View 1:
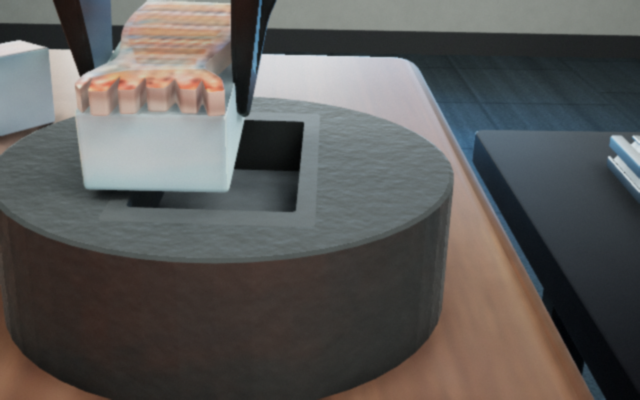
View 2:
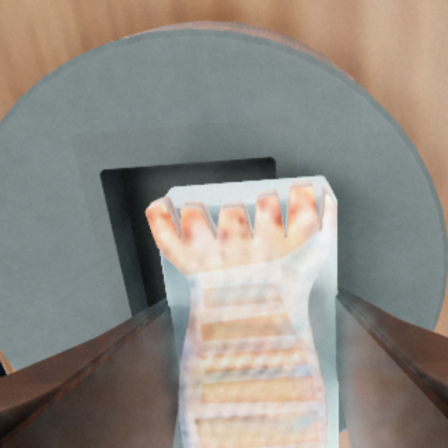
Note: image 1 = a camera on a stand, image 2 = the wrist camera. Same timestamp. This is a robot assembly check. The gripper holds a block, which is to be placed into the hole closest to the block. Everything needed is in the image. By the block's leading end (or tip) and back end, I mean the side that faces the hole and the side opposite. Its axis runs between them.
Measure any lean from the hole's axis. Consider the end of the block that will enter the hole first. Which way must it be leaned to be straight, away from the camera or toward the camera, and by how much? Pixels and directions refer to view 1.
Toward the camera, 6°
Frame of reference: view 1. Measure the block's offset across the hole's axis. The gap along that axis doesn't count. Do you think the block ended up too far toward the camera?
No
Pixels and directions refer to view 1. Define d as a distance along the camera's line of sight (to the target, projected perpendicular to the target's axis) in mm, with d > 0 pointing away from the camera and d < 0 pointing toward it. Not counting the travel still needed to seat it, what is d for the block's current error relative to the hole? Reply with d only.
3.5
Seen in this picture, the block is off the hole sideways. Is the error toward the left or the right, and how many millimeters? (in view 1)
Toward the left, 13.9 mm
